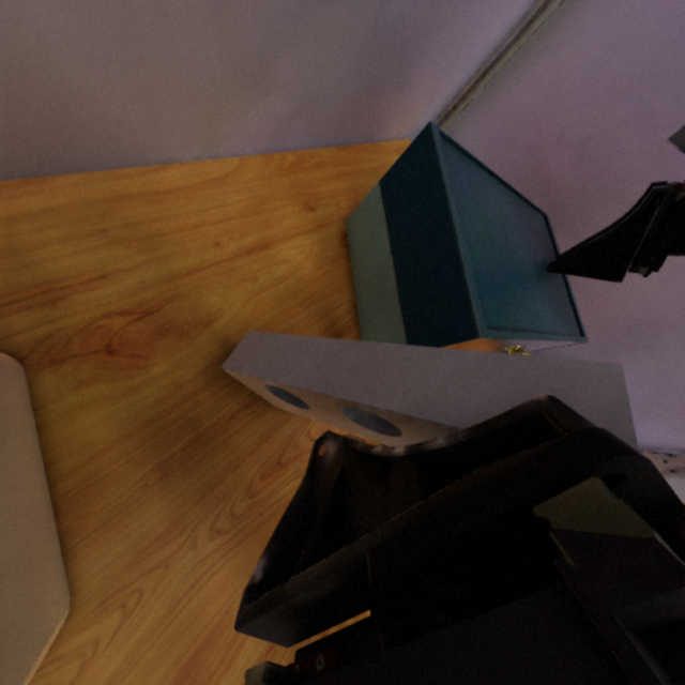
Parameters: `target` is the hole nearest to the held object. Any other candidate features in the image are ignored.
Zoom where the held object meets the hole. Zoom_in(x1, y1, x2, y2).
zoom_in(280, 350, 410, 480)
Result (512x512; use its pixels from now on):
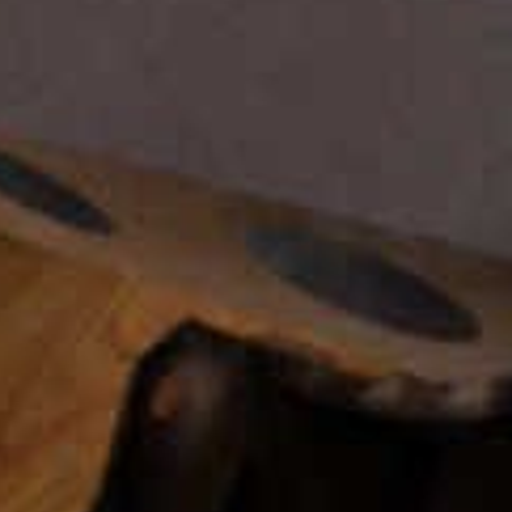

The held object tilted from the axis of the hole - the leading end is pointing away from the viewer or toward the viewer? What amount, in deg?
4 degrees toward

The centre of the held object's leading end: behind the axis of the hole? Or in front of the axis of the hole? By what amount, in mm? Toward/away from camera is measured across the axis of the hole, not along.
Hard to tell from this view: probably between 9 mm in front and 3 mm behind. I'd look again from closer, or from another side.

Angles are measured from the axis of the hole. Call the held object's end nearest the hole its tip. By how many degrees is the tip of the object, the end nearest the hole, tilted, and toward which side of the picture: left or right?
8° to the right

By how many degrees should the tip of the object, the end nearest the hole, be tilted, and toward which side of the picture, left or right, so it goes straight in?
8° to the left
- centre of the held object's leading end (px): (328, 352)
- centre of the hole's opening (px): (355, 286)
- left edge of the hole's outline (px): (237, 236)
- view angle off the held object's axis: 85 degrees
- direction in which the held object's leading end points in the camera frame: [0.52, -0.77, 0.37]
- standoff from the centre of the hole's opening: 12 mm
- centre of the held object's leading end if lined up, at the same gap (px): (329, 358)
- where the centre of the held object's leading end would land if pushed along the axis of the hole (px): (354, 279)
